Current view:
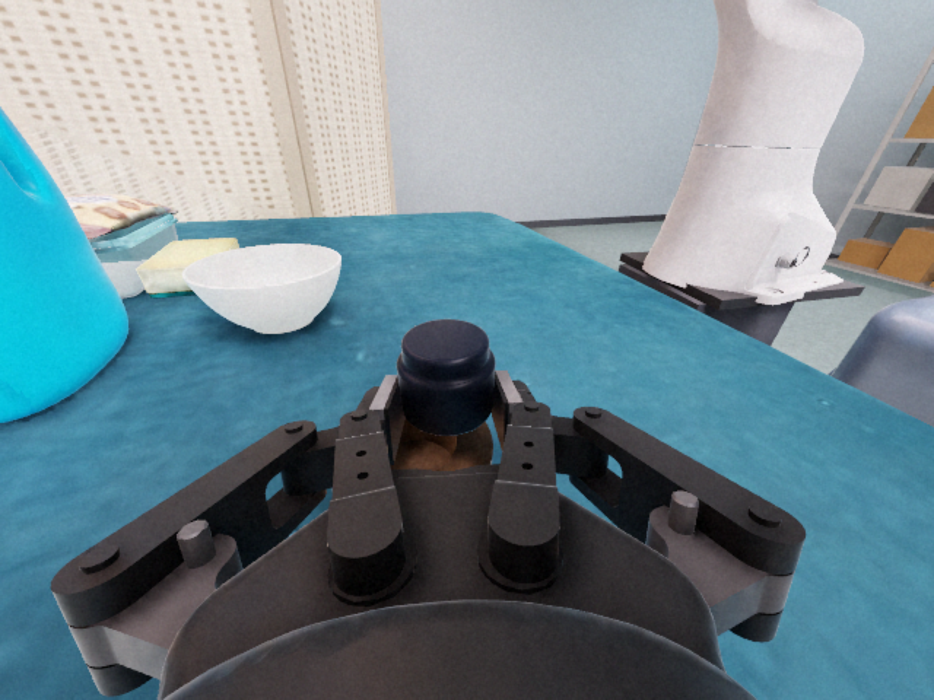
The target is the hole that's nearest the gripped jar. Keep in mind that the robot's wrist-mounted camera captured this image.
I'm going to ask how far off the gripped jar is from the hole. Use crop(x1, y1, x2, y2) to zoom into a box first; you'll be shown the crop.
crop(350, 290, 610, 550)
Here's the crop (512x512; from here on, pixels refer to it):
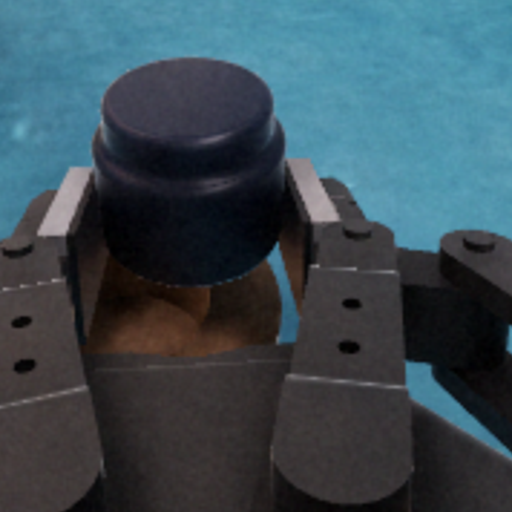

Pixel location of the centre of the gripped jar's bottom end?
(192, 226)

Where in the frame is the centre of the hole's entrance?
(120, 296)

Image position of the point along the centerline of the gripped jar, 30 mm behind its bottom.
(188, 114)

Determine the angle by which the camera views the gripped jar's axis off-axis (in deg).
49°

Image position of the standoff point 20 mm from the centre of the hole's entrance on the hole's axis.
(115, 229)

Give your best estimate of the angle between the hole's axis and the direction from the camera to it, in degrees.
45°

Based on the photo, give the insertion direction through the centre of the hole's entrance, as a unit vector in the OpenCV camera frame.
[-0.02, 0.85, 0.52]

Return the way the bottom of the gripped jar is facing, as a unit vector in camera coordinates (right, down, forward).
[0.00, 0.85, 0.53]

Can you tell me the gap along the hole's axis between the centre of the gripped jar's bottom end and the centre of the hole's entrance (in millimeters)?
16 mm

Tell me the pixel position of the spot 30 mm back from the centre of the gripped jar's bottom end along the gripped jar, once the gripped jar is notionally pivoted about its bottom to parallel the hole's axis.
(192, 113)

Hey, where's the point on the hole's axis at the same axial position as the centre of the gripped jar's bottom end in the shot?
(116, 244)

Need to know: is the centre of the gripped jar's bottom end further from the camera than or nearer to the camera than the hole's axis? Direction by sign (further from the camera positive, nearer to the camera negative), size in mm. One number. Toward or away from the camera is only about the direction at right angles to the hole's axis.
+4

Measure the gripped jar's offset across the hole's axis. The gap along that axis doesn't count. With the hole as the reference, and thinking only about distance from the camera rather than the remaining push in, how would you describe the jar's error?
Further from the camera than the target

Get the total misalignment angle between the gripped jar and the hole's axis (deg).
2°
